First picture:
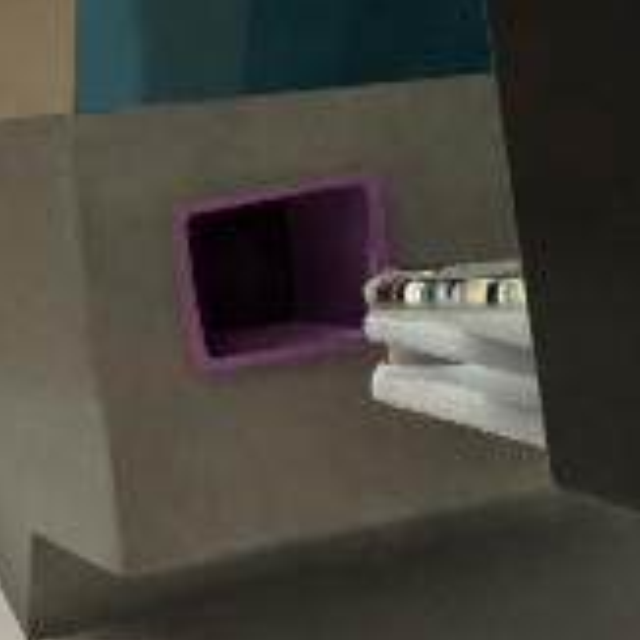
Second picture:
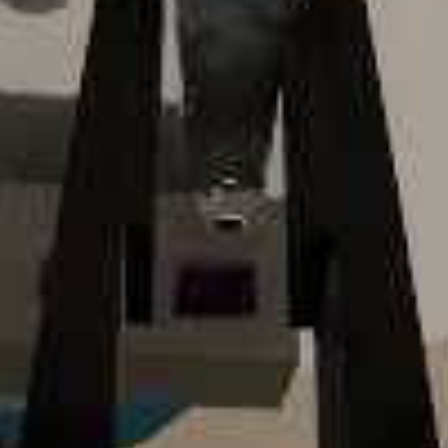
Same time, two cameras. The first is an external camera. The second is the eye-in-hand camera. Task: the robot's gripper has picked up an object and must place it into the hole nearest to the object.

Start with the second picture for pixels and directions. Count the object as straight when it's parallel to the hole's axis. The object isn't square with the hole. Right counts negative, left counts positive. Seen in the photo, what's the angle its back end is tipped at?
5.7°
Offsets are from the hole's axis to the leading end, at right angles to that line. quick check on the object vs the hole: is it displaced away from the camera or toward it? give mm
away from the camera, 2.8 mm
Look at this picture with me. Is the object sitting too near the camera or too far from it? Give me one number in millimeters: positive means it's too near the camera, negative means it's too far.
-2.8 mm
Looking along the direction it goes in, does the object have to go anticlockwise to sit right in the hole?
Yes
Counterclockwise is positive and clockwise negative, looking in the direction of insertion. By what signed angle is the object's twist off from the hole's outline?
-2.6°
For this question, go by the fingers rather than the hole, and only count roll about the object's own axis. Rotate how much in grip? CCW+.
+2.2°
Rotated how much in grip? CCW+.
-2.2°
